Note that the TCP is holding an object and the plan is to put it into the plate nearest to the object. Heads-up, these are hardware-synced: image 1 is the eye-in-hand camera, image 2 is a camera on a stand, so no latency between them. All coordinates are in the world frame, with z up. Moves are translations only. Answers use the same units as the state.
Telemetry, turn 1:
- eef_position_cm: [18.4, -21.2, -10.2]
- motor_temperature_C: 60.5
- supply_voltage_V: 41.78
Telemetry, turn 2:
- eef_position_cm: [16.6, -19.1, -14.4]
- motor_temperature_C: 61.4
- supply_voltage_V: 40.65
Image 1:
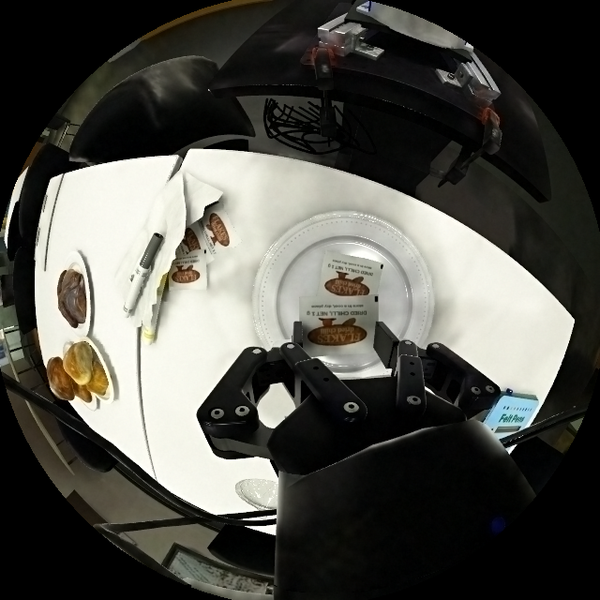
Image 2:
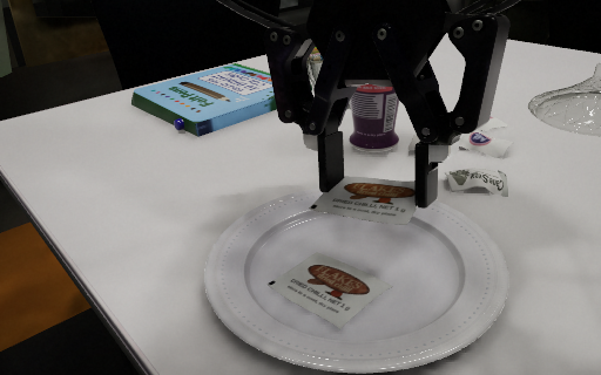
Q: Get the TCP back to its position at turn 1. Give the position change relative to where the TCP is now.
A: [1.8, -2.1, 4.2]

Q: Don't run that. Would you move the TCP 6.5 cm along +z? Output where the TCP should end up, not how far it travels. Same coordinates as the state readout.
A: [16.6, -19.1, -7.9]
